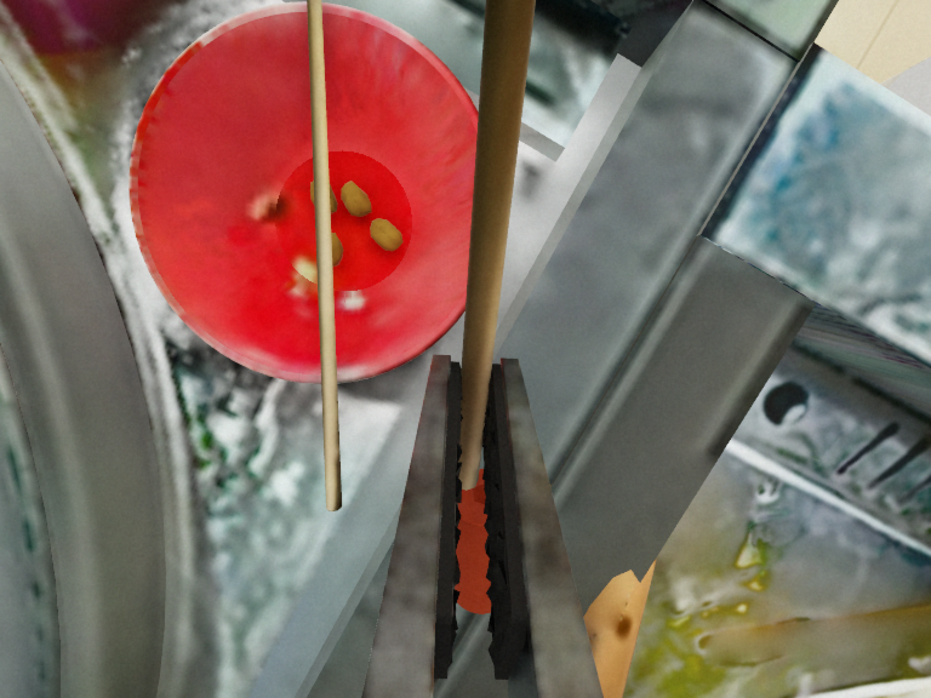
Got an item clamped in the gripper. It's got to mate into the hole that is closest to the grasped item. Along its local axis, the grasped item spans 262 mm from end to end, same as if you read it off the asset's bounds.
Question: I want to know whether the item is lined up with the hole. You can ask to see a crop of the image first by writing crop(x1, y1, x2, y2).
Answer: crop(410, 380, 600, 570)
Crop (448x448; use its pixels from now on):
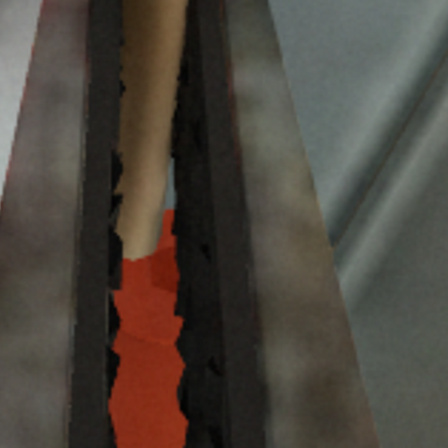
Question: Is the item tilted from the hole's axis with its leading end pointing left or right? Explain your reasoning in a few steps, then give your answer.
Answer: Leading end at [132, 240]
30 mm back along its center line: [148, 62]
If it were straight, that would be at [133, 26]
The difference has a component of 17.0 px right
At about 9.84 px/mm, that's 17.0 / 9.84 = 1.7 mm
Its back end leans asin(1.7 / 30) = 3° that way, so its leading end points left
Answer: Left
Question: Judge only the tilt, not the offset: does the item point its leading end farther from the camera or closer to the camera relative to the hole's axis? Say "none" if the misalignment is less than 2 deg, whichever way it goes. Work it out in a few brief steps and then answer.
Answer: If it were straight, the item would be seen about 45° from end-on
It's seen about 34° from end-on
Its back end leans 45 - 34 = 11° closer to the camera, so its leading end points farther from the camera
Answer: Farther
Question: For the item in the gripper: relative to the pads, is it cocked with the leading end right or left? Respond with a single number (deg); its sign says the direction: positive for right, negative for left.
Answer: 0
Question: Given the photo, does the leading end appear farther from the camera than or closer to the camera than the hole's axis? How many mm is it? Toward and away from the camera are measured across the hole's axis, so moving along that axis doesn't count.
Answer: Closer, 6.7 mm
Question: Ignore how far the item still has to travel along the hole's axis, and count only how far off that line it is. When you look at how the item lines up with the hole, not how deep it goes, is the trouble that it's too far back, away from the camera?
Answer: No
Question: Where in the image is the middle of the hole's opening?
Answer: [173, 269]
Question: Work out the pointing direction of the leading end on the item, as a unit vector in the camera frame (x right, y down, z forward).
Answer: [-0.05, 0.79, 0.61]
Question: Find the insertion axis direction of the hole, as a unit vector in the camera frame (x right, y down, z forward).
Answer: [0.00, 0.89, 0.45]
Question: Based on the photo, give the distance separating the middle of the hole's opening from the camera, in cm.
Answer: 13.1 cm
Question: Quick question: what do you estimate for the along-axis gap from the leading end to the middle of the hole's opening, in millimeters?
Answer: 11.5 mm
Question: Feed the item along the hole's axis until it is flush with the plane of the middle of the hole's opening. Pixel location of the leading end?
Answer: [131, 309]
